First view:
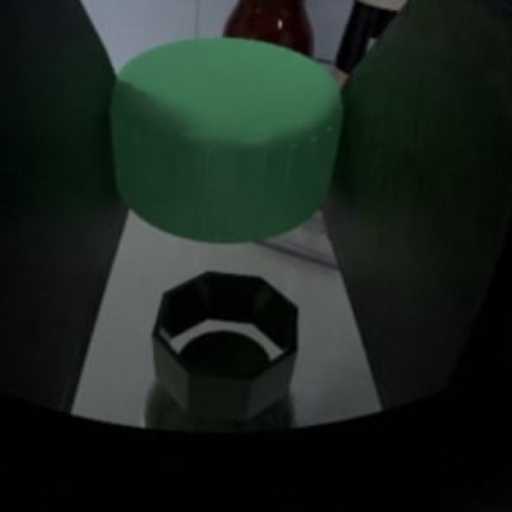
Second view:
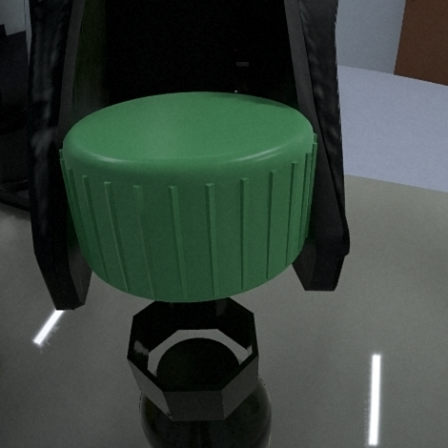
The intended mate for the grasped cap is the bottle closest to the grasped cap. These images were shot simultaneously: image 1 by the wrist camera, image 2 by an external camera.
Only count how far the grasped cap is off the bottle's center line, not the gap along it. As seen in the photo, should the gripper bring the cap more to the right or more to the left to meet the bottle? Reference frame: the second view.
It should bring it more to the left.
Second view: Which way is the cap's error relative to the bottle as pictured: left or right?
Right
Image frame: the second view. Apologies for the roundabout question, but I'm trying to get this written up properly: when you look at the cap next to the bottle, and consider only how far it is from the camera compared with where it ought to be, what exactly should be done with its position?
Move it farther from the camera
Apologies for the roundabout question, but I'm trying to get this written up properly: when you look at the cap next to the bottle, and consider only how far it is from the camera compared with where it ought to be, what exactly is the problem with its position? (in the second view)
It's too close to the camera
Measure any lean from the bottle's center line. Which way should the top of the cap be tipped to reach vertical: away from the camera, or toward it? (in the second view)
toward
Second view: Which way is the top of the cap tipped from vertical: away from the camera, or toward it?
away
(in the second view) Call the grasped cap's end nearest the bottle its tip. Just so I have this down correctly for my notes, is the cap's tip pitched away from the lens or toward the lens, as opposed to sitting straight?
Toward
